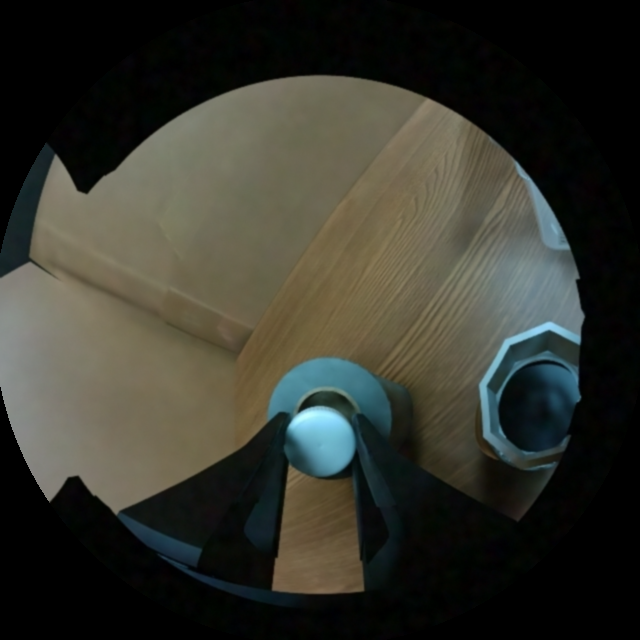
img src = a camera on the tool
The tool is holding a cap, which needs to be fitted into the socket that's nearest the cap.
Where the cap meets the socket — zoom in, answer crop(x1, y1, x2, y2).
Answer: crop(250, 380, 390, 520)
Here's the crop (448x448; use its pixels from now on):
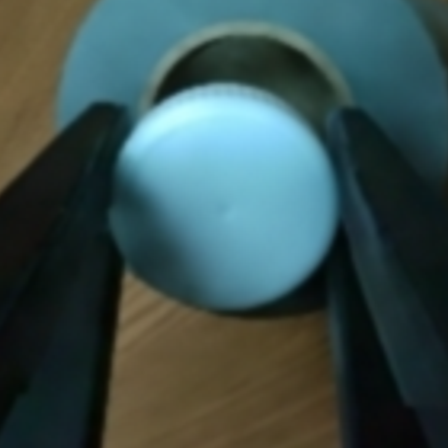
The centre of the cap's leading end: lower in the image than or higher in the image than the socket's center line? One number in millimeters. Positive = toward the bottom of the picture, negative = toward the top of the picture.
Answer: 6.7
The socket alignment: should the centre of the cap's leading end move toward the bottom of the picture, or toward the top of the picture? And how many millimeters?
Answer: 6.7 mm up
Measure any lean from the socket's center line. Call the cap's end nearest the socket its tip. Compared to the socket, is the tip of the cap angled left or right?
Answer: Left.
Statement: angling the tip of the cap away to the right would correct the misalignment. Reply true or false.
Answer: true
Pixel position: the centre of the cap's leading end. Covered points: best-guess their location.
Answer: (224, 185)
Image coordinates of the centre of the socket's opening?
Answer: (243, 131)
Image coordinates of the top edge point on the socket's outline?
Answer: (243, 33)
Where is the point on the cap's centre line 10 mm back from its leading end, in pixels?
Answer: (224, 200)
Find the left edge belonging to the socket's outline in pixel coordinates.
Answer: (149, 126)
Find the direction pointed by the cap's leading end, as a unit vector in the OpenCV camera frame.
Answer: [0.00, 0.31, 0.95]
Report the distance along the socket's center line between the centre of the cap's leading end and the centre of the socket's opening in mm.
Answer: 10.8 mm
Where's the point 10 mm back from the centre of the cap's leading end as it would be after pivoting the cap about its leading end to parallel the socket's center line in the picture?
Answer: (205, 200)
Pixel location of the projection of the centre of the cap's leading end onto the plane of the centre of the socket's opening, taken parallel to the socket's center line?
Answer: (240, 170)
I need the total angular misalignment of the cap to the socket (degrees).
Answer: 13.7
